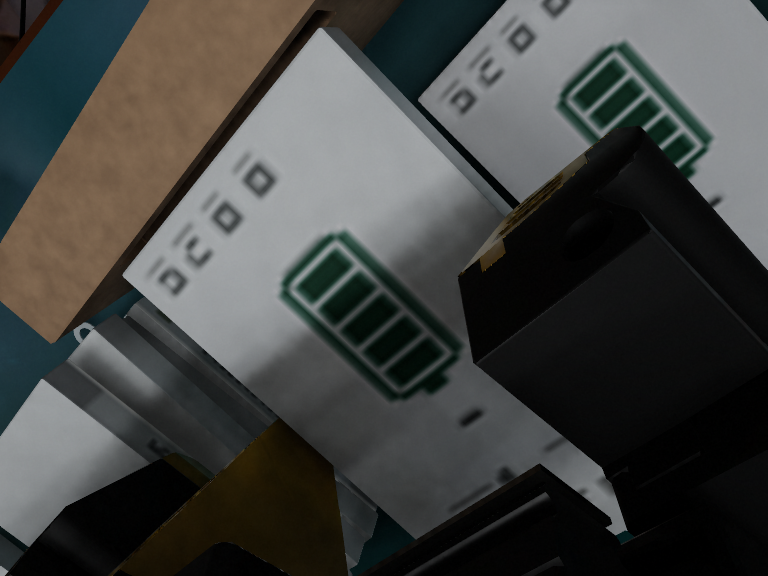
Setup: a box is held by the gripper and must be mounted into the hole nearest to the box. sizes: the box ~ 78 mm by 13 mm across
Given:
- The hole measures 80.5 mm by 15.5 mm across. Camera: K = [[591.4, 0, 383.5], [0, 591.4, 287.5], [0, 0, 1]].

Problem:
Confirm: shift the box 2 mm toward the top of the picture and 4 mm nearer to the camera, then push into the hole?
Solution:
Not yet. That move goes the wrong way. Move the box 2 mm toward the top of the picture and 4 mm further from the camera. Then push it straight in.
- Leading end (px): (220, 159)
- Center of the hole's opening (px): (220, 148)
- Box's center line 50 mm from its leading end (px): (375, 309)
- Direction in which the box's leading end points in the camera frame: [-0.71, -0.69, -0.14]
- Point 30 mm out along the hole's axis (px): (313, 237)
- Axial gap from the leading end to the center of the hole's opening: 3 mm
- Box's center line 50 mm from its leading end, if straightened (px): (376, 308)
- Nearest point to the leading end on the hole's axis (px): (229, 156)
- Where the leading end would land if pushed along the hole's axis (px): (211, 151)
